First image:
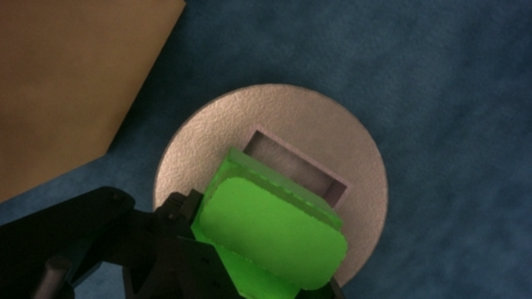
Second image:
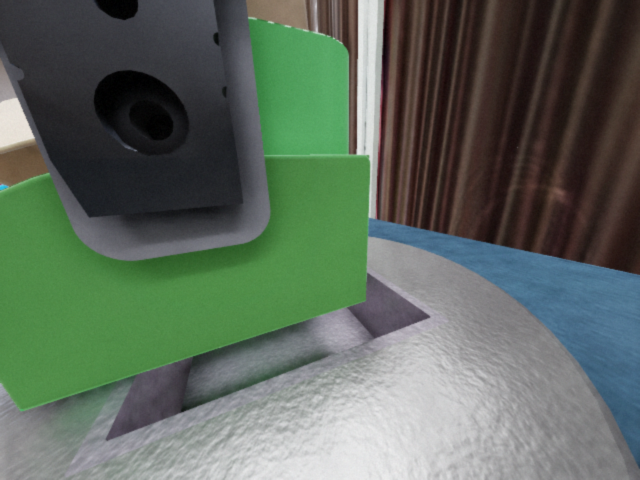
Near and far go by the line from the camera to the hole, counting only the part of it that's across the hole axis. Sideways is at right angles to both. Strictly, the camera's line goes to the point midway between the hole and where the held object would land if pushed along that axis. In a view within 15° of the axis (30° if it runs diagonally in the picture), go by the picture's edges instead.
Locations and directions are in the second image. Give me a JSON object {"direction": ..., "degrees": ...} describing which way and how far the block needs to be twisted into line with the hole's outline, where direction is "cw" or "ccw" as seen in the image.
{"direction": "cw", "degrees": 2}
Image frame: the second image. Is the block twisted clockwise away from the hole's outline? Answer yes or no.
No
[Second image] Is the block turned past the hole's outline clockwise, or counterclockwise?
counterclockwise
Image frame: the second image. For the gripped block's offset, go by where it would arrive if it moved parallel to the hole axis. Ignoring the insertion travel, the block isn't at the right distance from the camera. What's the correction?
Bring it closer to the camera.
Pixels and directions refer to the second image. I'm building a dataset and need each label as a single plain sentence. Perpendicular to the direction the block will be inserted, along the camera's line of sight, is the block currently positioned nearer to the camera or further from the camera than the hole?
It is positioned further from the camera.
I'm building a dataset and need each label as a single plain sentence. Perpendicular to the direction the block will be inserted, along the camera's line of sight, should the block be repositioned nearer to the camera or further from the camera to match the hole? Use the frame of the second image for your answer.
It should be repositioned nearer to the camera.
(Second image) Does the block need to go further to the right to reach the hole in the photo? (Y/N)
Y
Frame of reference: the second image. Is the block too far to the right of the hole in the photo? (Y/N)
N
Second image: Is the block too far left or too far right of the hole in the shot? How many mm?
Left, 13.8 mm
